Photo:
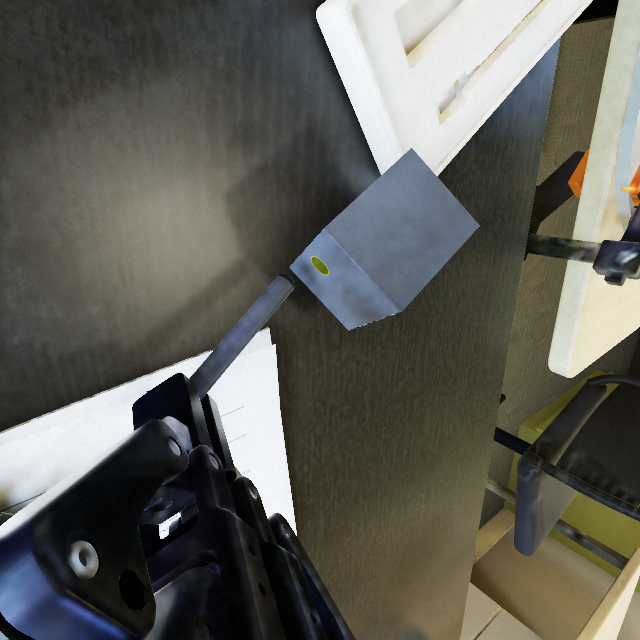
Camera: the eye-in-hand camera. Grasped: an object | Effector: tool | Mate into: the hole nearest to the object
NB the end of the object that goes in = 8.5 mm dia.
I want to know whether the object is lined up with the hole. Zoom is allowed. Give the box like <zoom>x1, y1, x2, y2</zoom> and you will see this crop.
<zoom>230, 230, 340, 340</zoom>
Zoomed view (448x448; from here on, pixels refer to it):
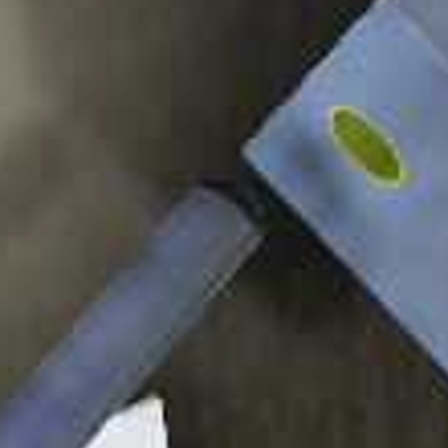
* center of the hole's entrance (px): (365, 146)
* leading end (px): (244, 192)
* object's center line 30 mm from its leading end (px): (60, 410)
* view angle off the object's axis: 65 degrees
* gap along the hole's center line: 10.6 mm
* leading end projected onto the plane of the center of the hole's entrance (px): (315, 125)
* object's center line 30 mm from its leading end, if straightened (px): (31, 392)
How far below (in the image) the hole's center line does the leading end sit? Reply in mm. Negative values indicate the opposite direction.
-5.1
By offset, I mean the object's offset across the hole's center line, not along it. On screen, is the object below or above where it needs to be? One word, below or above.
above
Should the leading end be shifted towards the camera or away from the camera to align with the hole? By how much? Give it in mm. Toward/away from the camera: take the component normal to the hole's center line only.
towards, 6.0 mm
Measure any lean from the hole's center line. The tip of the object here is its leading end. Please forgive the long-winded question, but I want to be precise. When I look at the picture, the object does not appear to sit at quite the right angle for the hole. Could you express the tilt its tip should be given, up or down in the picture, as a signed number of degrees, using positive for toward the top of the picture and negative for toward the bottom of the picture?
-6°
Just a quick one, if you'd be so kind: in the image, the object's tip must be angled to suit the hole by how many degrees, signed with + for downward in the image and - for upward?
+6°
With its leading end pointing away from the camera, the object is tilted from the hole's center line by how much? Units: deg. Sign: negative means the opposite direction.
+5
